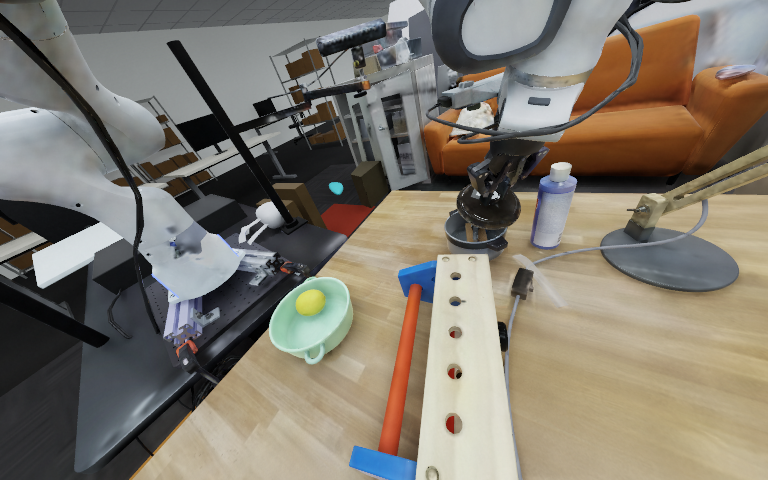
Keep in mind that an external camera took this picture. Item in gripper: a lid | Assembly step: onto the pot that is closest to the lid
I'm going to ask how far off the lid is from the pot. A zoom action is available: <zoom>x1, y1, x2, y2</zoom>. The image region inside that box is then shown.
<zoom>420, 140, 580, 300</zoom>
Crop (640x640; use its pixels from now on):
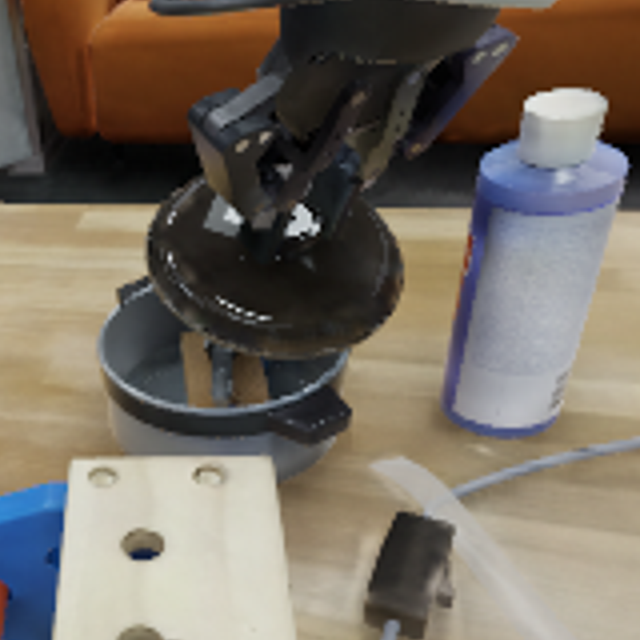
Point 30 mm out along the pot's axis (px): x=218, y=286
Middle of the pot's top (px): x=218, y=333

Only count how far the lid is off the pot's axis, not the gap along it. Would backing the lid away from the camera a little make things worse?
Yes

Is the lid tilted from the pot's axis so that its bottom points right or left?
Left

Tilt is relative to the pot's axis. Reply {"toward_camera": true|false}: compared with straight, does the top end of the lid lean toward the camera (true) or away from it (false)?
{"toward_camera": true}

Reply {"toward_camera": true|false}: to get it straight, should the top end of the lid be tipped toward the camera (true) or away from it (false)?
{"toward_camera": false}
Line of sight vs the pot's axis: 54°

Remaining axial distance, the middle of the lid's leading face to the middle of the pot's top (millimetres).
Unclear from this far: about 0 to 41 mm. A closer look would help.
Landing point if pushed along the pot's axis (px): x=268, y=304
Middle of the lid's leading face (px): x=269, y=259

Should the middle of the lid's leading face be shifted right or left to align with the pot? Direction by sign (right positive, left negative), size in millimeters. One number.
-24.0

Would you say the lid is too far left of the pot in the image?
No
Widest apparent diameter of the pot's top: 257 px
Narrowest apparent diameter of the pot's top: 143 px
